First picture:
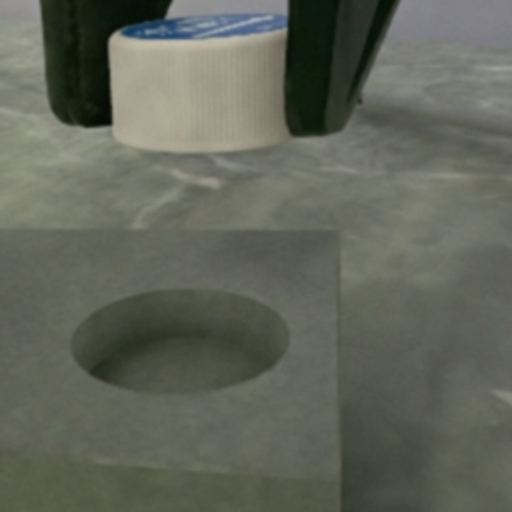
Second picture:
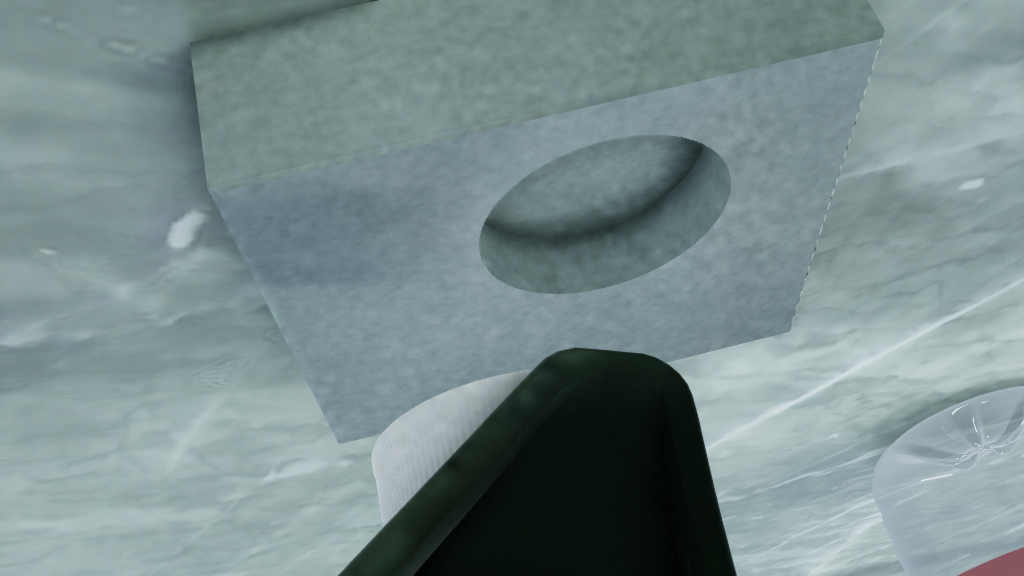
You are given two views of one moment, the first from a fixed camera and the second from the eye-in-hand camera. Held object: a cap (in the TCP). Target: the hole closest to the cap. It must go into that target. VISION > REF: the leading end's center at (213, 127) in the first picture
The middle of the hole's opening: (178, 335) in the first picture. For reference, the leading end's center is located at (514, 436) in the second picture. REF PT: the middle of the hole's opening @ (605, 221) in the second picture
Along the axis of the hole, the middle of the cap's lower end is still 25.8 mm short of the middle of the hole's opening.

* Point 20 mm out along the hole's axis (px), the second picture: (656, 365)
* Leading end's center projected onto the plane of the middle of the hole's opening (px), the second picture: (461, 237)

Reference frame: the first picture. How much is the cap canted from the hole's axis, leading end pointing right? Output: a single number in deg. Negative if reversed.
-1

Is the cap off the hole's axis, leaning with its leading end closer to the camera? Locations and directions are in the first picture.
Yes

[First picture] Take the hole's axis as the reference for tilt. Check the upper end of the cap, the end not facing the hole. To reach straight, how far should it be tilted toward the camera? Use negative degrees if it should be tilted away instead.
2°
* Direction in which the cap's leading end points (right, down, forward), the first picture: [0.08, 0.93, 0.35]

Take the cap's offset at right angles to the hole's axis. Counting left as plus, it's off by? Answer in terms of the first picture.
-6.5 mm

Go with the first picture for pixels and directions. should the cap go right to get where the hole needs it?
no

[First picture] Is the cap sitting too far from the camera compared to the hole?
Yes

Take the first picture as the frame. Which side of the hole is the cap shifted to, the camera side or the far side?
The far side, 16.6 mm.
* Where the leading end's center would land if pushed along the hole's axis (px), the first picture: (219, 284)
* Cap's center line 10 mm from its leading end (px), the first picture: (210, 59)

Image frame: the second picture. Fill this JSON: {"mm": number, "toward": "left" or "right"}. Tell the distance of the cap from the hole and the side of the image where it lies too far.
{"mm": 16.9, "toward": "left"}
